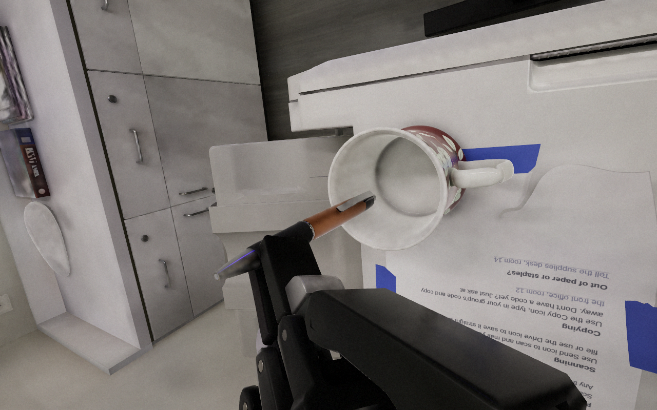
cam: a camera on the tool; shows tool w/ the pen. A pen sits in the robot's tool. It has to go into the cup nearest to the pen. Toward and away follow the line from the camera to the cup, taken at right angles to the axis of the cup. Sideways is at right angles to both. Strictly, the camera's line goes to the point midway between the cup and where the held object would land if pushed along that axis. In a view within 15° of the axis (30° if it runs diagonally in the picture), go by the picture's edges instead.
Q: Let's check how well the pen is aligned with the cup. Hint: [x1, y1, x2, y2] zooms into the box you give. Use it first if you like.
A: [300, 50, 530, 280]
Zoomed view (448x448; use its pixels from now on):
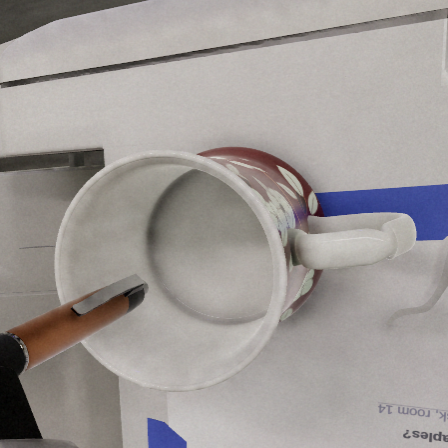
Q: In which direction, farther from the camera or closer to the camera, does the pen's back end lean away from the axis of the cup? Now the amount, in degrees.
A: 0°
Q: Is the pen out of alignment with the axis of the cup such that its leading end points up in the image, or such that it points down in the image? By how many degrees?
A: 0°
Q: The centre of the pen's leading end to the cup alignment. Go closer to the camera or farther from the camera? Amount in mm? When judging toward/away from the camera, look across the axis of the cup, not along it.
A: Closer, 5.4 mm
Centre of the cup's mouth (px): (159, 274)
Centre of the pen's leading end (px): (141, 287)
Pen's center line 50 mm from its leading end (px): (75, 321)
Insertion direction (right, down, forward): [0.52, -0.23, 0.82]
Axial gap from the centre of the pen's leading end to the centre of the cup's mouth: 7.5 mm
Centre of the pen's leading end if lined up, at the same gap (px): (151, 278)
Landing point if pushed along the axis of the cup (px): (149, 283)
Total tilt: 1°
